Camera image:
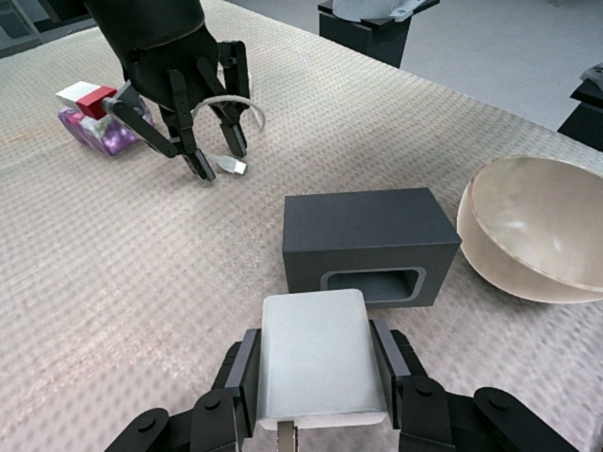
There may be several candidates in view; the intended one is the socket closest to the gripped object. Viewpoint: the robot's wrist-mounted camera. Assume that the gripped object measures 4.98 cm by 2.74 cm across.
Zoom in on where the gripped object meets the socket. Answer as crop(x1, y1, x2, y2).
crop(140, 92, 500, 452)
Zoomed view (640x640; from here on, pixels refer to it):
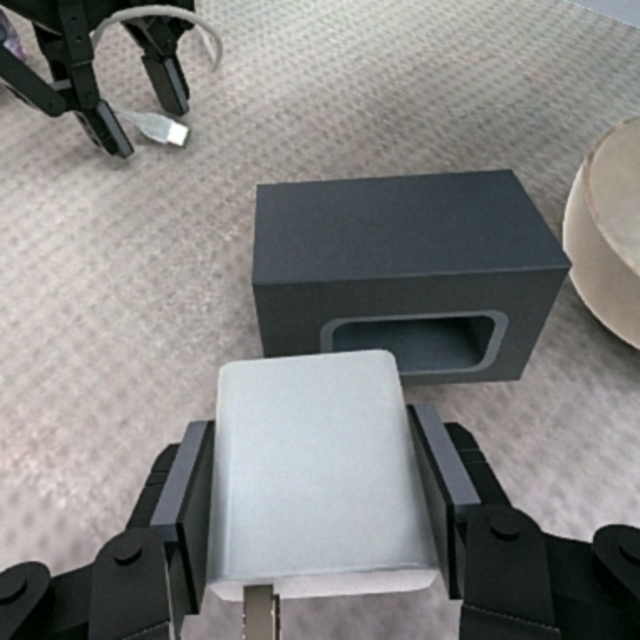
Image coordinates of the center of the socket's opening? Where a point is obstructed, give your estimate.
(410, 346)
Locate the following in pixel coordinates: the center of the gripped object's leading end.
(308, 378)
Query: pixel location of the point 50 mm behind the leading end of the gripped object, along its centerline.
(323, 582)
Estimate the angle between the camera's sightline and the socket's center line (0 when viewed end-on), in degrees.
56°
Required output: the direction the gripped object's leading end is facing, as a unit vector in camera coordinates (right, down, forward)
[-0.04, -0.72, 0.70]
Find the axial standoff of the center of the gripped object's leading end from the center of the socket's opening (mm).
15.2 mm
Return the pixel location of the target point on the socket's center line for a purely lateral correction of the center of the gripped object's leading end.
(420, 388)
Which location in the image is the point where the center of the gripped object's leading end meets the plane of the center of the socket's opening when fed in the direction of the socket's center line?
(305, 336)
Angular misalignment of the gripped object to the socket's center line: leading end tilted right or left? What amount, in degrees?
Left, 1°
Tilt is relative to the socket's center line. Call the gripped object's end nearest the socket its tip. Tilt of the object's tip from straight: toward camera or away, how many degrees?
Toward, 5°
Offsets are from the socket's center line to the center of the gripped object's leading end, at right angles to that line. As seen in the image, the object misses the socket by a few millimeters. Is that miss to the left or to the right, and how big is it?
To the left, 32.7 mm
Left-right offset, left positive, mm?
32.7 mm
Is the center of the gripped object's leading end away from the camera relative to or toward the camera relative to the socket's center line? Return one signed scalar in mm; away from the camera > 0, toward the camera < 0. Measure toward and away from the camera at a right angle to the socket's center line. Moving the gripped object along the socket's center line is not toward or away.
-12.5
